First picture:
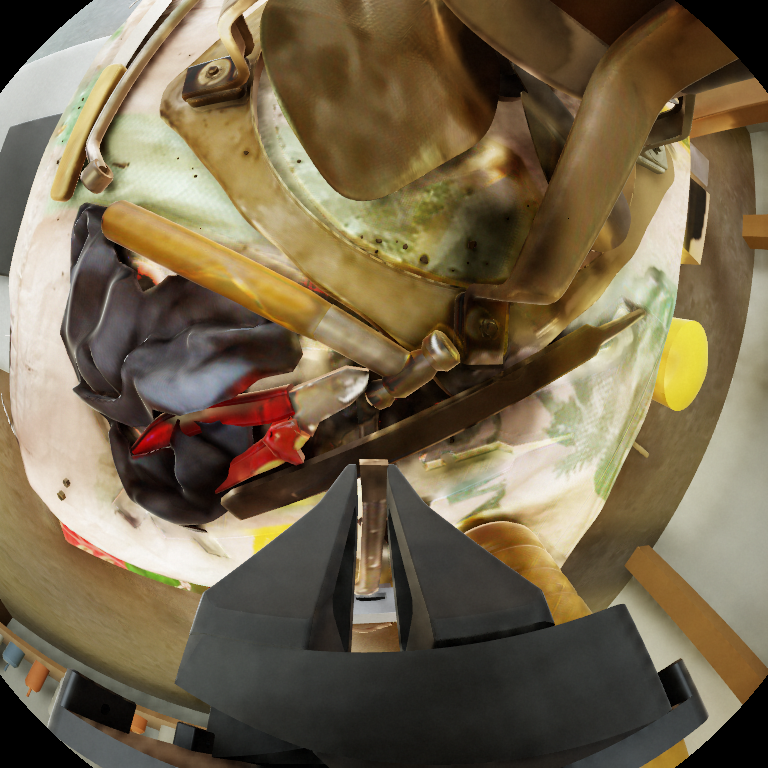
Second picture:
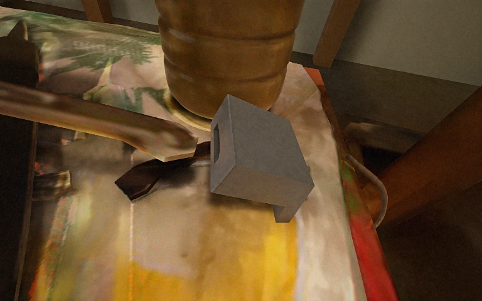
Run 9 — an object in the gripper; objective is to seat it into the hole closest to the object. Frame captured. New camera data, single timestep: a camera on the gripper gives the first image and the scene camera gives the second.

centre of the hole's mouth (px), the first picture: (371, 596)
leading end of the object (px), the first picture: (363, 593)
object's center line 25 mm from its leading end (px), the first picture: (364, 578)
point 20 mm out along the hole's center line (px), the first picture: (372, 588)
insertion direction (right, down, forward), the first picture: [-0.07, 0.78, 0.62]
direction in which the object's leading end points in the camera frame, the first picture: [-0.06, 0.84, 0.54]
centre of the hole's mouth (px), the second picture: (216, 141)
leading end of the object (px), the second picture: (197, 146)
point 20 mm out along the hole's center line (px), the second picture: (164, 125)
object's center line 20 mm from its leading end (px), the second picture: (137, 133)
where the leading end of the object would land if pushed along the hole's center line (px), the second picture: (216, 151)
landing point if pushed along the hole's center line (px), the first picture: (363, 596)
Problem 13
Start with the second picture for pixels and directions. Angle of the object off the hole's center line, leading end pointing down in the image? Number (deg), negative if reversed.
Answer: -4.2
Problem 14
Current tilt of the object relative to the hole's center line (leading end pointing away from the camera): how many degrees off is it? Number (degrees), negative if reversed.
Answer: -3.4
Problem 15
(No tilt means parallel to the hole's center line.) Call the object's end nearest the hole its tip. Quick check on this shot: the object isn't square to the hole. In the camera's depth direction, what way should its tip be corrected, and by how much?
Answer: Away from the camera, 3.4°
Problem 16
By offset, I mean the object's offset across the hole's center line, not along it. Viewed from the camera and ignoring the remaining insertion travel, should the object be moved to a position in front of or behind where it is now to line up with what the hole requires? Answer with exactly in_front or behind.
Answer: behind
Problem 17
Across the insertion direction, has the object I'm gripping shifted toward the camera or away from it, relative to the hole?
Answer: It has shifted toward the camera.
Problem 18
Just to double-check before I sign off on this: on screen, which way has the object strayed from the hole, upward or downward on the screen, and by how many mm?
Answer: Downward, 3.7 mm
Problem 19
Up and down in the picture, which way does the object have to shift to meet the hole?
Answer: Up
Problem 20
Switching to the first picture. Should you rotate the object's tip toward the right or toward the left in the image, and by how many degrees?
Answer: Toward the left, 1.5°
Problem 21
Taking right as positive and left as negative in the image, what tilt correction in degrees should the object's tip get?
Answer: -1.5°
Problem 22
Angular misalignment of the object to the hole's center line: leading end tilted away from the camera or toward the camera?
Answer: toward
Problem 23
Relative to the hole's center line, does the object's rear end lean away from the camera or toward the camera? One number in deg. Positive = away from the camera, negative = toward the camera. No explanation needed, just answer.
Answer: 5.2
